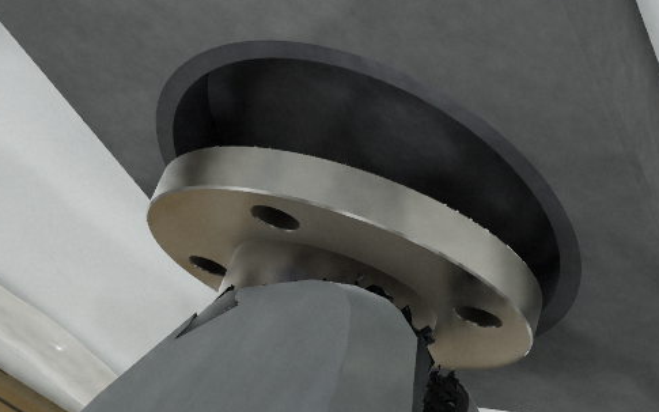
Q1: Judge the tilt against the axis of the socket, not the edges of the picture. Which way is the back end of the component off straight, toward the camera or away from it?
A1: Away from the camera, by 10°.

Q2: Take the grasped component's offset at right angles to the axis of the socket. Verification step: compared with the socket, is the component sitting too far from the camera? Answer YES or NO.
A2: NO

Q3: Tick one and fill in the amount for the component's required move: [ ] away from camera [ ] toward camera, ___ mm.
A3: Away from camera, 1.3 mm

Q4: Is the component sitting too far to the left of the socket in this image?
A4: No

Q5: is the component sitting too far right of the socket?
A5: yes

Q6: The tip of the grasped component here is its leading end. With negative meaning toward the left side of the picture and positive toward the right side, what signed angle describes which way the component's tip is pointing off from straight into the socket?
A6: -7°

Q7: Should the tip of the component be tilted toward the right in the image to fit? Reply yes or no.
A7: yes
